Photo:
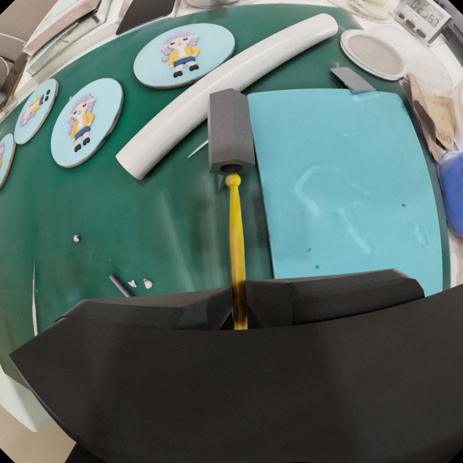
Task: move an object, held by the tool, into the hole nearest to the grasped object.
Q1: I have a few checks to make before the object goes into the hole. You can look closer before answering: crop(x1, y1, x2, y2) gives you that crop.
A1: crop(180, 150, 280, 250)
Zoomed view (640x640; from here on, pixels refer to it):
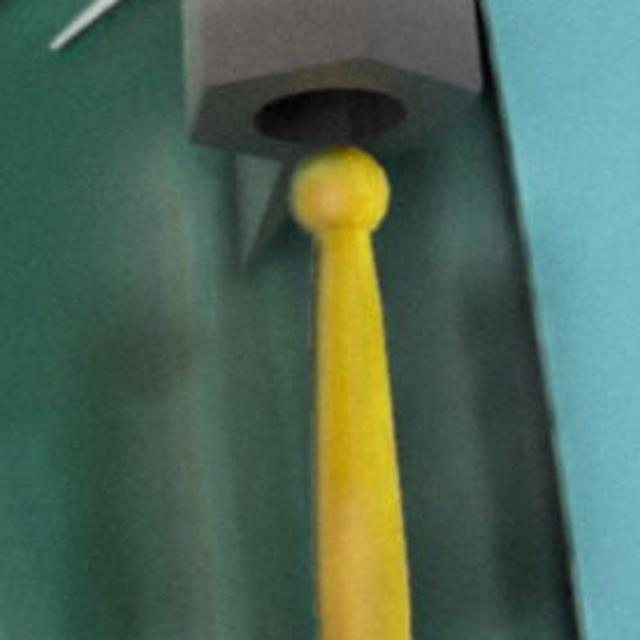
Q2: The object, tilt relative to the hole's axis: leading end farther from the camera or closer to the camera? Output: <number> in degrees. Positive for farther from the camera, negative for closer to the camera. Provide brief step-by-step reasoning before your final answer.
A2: If it were straight, the object would be seen about 70° from end-on
It's seen about 73° from end-on
Its rear end leans 73 - 70 = 3° farther from the camera, so its leading end points closer to the camera
Answer: -3
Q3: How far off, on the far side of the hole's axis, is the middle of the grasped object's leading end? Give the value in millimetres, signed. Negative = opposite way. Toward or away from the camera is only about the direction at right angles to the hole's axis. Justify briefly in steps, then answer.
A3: Leading end at (335, 146), hole at (330, 117)
Gap along the axis ≈ 1.6 mm
Pushed straight in, it lands at (334, 125)
Its miss has a component of 7.9 px farther from the camera
Scale that way ≈ 4.89 px/mm
Offset = 7.9 / 4.89 = 1.6 mm
Answer: +1.6
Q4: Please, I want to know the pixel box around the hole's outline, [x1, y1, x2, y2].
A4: [253, 88, 407, 143]
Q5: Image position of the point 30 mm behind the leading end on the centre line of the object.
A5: (359, 565)
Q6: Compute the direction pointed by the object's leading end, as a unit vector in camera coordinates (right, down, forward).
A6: [-0.06, -1.00, 0.03]
